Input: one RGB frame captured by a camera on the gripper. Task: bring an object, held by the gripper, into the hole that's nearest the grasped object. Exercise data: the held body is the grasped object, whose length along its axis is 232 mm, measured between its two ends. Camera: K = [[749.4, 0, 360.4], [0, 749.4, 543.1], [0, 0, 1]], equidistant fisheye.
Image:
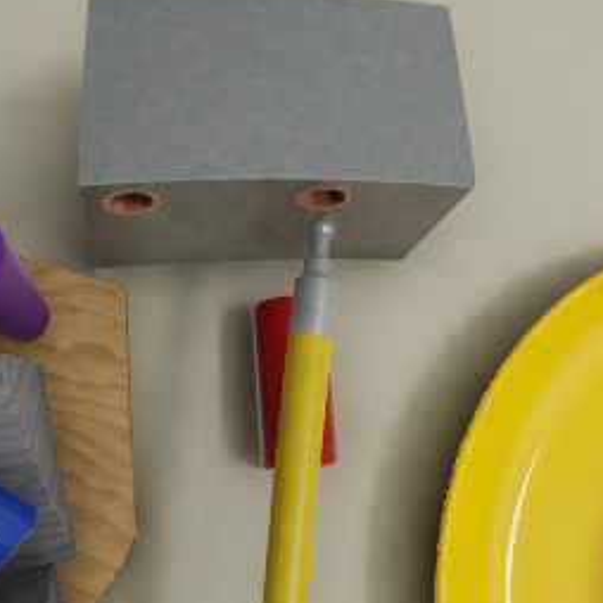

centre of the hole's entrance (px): [323, 198]
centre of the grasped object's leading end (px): [323, 211]
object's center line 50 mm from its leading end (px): [300, 430]
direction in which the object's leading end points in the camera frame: [0.09, -1.00, 0.03]
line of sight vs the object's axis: 63 degrees
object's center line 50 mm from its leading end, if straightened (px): [341, 433]
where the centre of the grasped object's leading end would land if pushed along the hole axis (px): [322, 197]

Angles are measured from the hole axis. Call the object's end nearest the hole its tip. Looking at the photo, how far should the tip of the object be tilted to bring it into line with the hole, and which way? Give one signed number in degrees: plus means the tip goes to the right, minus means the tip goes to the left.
-10°

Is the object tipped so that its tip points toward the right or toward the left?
Its tip points toward the right.

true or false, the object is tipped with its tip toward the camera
false

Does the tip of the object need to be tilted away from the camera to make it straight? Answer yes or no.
no
